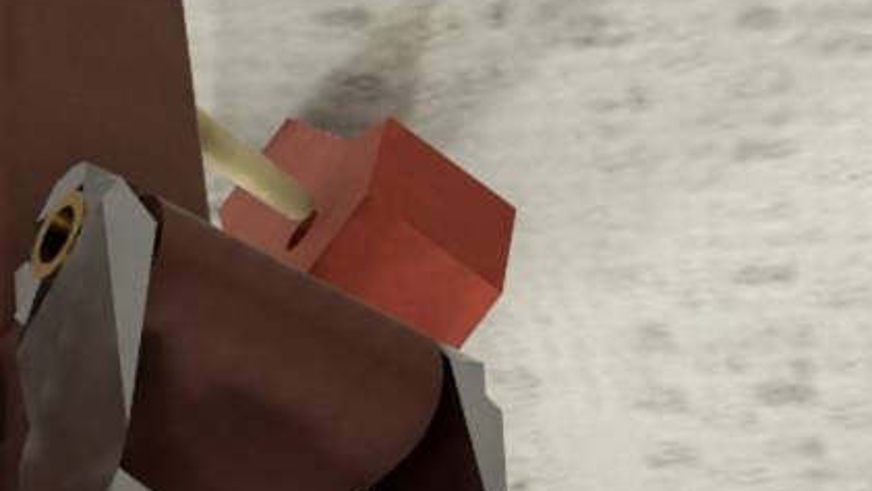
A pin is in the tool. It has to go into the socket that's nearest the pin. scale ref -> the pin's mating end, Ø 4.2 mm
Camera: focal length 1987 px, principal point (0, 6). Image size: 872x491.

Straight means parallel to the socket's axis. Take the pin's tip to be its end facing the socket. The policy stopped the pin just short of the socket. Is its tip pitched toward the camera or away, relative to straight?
Its tip is pitched away from the camera.
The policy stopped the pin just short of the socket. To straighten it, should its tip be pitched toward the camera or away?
Its tip should be pitched toward the camera.
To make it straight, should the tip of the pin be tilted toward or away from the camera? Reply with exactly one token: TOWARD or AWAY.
TOWARD
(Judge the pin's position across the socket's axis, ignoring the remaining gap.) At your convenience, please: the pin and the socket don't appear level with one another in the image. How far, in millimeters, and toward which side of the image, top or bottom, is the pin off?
Toward the top, 2.0 mm
